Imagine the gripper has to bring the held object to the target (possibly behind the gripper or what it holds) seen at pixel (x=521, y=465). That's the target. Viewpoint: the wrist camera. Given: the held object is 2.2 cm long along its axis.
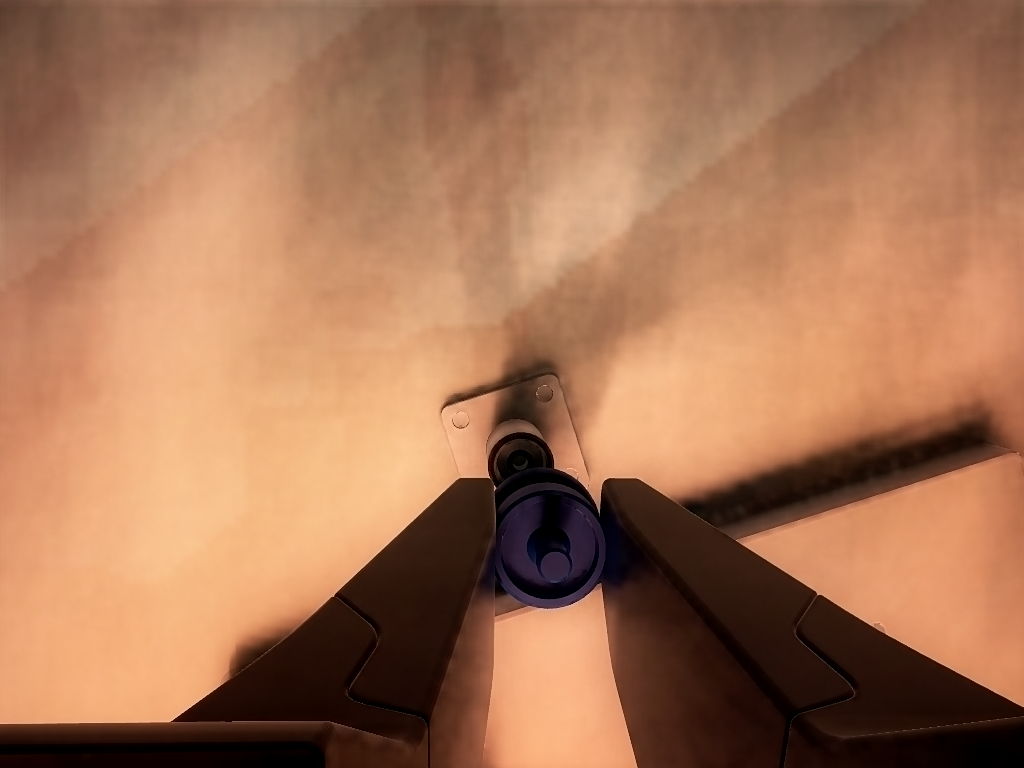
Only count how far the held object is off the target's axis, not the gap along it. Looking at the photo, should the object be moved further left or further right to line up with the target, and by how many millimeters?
Further left, 2.4 mm
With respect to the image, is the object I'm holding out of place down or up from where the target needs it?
down
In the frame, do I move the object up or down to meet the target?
up
